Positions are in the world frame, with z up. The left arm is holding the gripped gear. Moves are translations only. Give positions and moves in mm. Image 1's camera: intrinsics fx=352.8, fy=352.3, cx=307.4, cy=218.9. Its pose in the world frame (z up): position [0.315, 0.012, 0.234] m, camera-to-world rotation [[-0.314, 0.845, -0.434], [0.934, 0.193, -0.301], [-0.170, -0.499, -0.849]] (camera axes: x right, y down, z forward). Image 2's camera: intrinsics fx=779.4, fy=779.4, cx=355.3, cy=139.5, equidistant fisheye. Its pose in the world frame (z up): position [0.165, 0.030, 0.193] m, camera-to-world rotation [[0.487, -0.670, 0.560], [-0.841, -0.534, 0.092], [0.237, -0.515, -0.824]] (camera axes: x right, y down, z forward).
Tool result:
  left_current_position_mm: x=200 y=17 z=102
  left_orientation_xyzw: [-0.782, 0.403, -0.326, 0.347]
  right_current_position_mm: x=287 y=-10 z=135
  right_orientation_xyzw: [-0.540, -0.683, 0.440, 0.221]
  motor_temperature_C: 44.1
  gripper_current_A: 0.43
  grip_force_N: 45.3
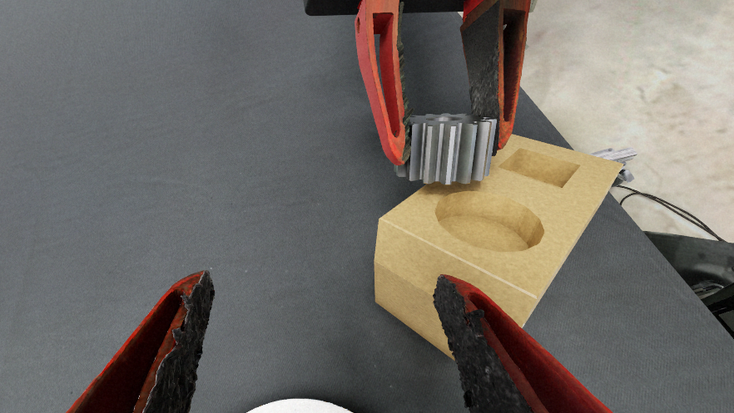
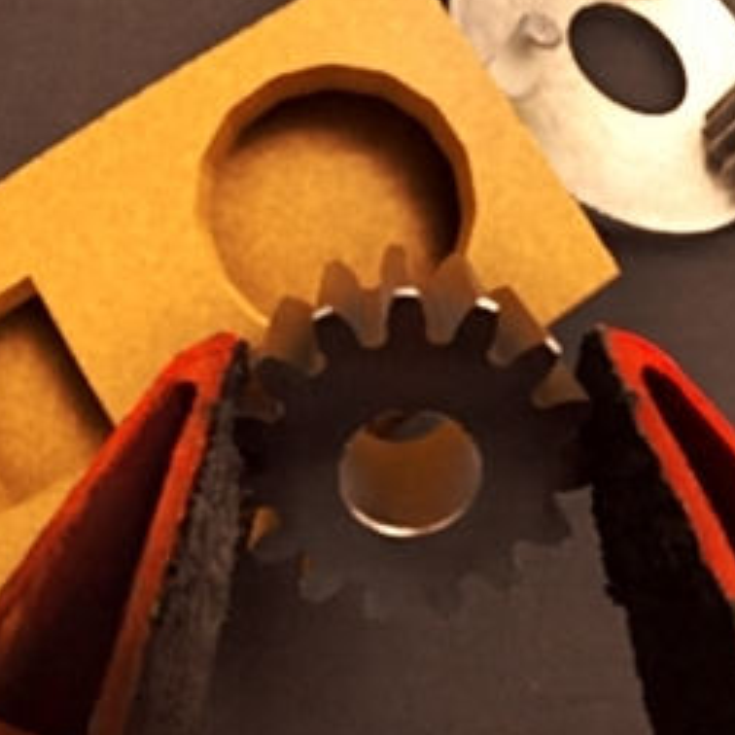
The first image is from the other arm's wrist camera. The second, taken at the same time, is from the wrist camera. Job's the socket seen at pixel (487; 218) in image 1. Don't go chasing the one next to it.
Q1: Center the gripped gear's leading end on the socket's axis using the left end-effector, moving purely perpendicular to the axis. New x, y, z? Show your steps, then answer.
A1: Now at x=200 y=17 z=102
Move by x=17 y=23 z=7
x: 200 + 17 = 217
y: 17 + 23 = 40
z: 102 + 7 = 109
Final answer: x=217 y=40 z=109
